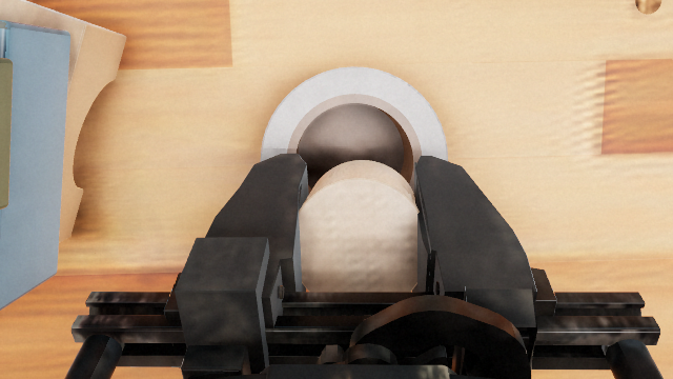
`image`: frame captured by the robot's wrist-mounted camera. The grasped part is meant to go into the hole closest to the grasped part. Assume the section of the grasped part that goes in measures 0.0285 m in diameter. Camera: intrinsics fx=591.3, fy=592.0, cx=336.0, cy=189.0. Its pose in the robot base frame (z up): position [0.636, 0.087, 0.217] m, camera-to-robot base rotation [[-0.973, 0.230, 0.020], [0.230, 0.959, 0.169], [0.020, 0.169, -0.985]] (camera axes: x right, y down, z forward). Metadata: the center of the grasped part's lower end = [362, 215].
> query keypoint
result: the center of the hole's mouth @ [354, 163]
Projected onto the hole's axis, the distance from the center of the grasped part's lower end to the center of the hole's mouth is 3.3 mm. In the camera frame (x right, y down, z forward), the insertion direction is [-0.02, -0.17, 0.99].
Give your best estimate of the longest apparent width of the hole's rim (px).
118
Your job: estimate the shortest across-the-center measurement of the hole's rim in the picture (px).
117
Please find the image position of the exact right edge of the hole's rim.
[413, 162]
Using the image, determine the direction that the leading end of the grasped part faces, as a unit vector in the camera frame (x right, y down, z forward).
[0.07, -0.16, 0.99]
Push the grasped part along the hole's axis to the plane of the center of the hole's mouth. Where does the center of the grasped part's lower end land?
[361, 212]
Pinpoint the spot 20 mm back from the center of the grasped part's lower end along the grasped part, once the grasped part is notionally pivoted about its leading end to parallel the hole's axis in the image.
[367, 234]
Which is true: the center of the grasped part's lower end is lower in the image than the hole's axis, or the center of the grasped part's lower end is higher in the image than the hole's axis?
lower
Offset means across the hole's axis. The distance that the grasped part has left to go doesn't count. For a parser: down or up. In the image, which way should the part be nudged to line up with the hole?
up
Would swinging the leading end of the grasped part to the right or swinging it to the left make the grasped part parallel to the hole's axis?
left
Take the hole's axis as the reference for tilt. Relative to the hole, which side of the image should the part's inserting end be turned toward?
Left
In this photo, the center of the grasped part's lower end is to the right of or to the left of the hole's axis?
right
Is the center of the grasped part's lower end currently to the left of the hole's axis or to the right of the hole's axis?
right
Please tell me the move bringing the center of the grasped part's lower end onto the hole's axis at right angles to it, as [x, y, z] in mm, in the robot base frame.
[-1.2, -12.9, 0.0]
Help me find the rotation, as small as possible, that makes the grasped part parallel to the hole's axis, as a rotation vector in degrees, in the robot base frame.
[-2, -5, 0]
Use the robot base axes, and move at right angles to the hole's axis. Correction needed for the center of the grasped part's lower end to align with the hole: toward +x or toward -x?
-x
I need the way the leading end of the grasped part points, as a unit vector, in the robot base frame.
[-0.09, 0.03, -1.00]
